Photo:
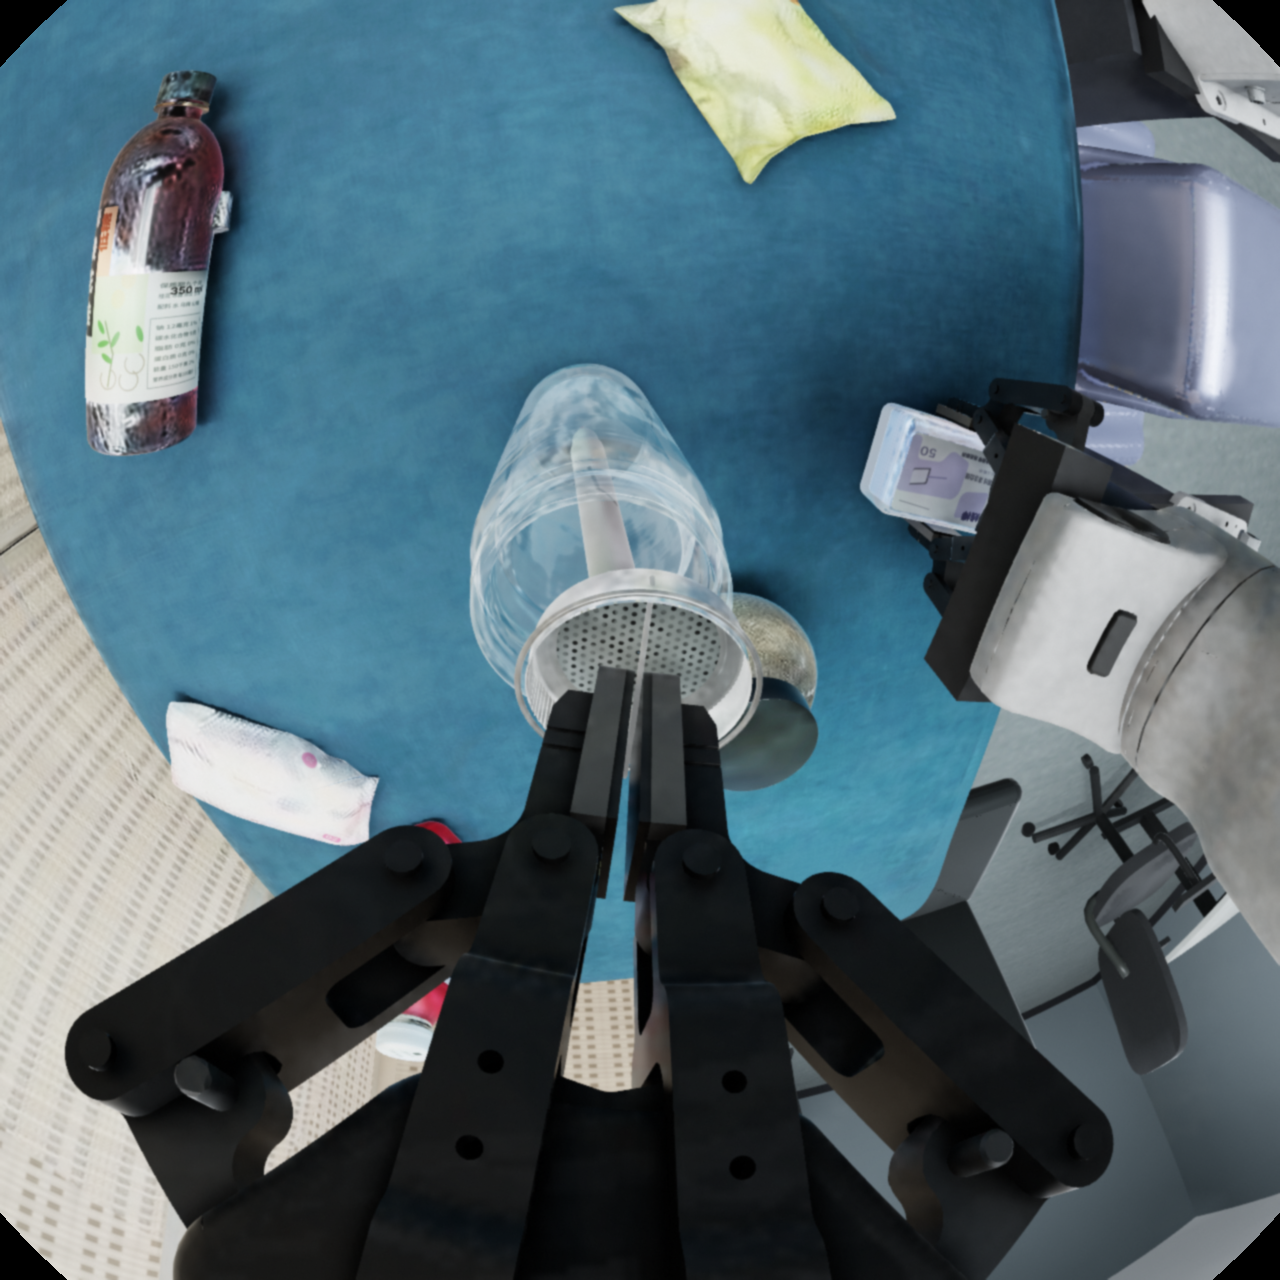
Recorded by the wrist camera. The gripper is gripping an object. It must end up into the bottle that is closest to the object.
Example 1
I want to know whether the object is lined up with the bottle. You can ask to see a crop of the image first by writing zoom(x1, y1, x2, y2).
zoom(320, 250, 900, 830)
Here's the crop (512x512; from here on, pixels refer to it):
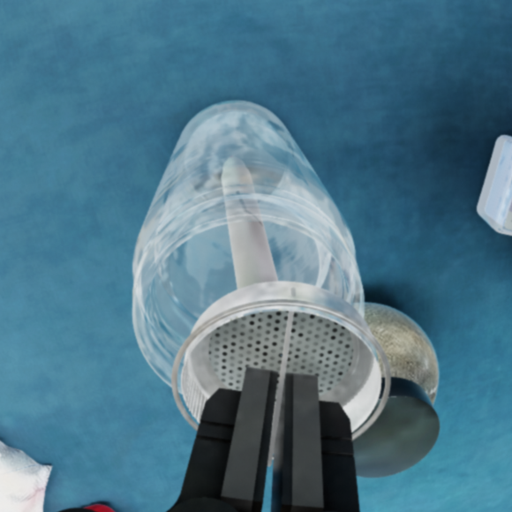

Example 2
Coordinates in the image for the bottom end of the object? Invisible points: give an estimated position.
[281, 354]

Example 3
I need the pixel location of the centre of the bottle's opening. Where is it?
[249, 322]

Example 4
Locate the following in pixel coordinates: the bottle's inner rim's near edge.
[234, 222]

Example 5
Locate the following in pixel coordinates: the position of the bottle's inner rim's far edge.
[262, 404]

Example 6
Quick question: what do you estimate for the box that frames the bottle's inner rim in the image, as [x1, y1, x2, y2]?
[142, 221, 354, 404]

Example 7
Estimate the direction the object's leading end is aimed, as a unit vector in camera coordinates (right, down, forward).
[-0.01, -0.63, 0.77]

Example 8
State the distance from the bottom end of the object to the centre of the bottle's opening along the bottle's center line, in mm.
5.1 mm

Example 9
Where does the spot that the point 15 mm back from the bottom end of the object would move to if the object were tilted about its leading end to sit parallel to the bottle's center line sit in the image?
[287, 391]

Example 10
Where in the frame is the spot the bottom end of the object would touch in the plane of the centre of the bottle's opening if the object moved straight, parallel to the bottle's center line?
[279, 342]

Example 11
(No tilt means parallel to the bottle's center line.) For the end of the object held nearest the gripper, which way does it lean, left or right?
left

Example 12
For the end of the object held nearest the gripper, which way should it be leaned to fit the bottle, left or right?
right

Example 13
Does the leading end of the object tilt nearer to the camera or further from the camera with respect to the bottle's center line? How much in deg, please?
nearer, 5 degrees

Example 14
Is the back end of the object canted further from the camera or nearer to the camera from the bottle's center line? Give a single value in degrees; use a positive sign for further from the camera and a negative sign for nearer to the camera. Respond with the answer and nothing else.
5

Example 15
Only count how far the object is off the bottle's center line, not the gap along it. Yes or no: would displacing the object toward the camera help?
Yes

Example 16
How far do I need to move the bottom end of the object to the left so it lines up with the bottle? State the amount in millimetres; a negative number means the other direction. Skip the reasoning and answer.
6.6
